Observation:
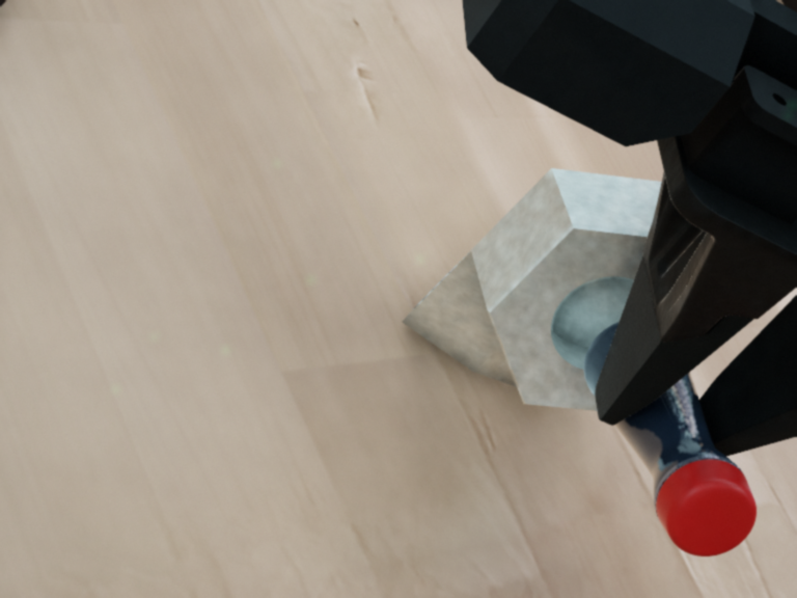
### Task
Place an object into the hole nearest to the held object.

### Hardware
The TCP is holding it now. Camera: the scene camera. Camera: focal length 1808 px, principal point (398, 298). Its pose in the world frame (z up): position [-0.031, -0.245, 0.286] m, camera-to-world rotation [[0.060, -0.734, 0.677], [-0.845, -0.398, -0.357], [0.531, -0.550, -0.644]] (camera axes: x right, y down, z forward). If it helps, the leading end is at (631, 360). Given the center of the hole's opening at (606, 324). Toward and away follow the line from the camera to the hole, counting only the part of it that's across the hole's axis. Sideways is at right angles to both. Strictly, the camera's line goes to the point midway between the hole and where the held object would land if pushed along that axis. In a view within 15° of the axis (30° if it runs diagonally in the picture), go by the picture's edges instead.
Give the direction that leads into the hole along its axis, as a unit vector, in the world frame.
[0.95, 0.00, -0.30]

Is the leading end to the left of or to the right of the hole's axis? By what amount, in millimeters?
2.4 mm right

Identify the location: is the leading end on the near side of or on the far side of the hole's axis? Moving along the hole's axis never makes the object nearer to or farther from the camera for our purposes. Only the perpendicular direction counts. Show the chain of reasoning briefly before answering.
Leading end at (631, 360), hole at (606, 324)
Gap along the axis ≈ 5.8 mm
Pushed straight in, it lands at (626, 346)
Its miss has a component of 26.8 px to the far side
Scale that way ≈ 3.63 px/mm
Offset = 26.8 / 3.63 = 7.4 mm
Final answer: Far side

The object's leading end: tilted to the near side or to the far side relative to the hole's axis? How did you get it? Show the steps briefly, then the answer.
If it were straight, the object would be seen about 37° from end-on
It's seen about 33° from end-on
Its rear end leans 37 - 33 = 4° to the near side, so its leading end points to the far side
Final answer: Far side

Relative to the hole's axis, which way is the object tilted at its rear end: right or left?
Right

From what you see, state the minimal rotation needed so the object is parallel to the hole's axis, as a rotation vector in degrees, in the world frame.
[0, -5, 1]

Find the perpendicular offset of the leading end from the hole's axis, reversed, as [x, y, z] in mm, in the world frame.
[0.8, 7.3, 2.5]
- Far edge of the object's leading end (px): (646, 399)
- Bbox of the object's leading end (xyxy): [582, 316, 680, 403]
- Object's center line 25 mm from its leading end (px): (661, 419)
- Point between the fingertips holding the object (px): (644, 435)
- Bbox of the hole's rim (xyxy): [551, 276, 662, 371]
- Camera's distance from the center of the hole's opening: 40.6 cm
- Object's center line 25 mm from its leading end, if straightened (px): (657, 427)
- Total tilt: 5°
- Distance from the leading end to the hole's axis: 7.8 mm
